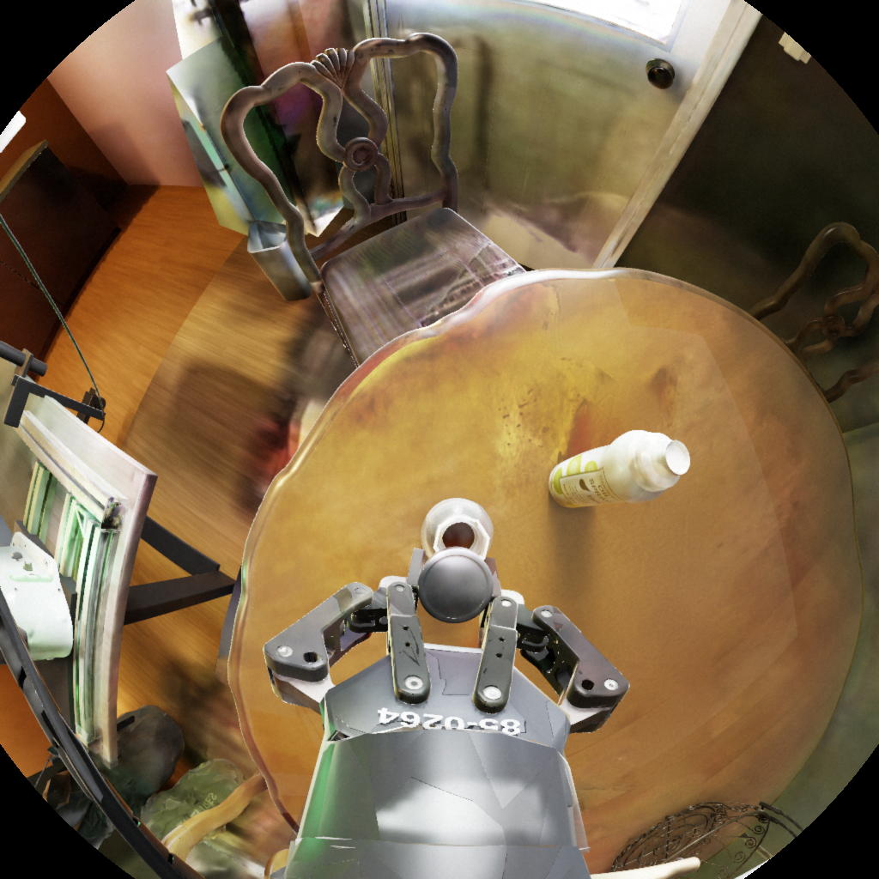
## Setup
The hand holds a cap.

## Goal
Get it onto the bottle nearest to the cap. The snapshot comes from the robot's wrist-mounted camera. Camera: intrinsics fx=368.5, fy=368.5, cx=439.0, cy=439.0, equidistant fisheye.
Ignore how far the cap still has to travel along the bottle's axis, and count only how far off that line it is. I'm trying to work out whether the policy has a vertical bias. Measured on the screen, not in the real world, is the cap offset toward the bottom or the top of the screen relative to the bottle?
Bottom
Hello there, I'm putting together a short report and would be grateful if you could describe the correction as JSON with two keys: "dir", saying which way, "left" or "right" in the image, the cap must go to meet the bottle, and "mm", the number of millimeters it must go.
{"dir": "right", "mm": 4.2}
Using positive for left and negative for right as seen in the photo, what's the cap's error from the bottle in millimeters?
+4.2 mm
